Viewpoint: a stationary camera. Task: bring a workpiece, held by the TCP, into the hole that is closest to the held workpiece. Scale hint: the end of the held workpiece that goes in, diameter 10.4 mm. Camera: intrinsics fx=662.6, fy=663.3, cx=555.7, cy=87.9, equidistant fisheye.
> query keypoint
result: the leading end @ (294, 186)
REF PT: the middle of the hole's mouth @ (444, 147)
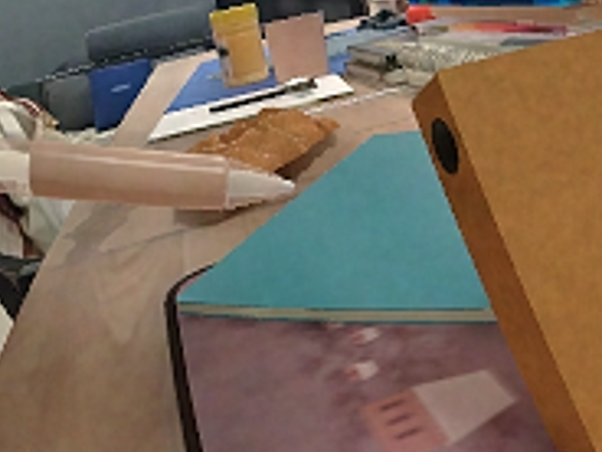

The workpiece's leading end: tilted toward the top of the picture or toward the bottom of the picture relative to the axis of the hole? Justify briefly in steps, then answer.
Leading end at (294, 186)
50 mm back along its center line: (39, 168)
If it were straight, that would be at (52, 261)
The difference has a component of 91.5 px toward the top of the picture
At about 5.6 px/mm, that's 91.5 / 5.6 = 16.3 mm
Its back end leans asin(16.3 / 50) = 19° that way, so its leading end points toward the bottom of the picture
So: Down
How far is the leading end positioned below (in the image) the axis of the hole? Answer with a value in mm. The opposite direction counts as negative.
-1.6
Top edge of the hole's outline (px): (436, 121)
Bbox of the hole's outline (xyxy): [432, 122, 457, 171]
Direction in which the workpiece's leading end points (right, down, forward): [0.83, 0.09, 0.54]
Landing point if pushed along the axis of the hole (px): (451, 136)
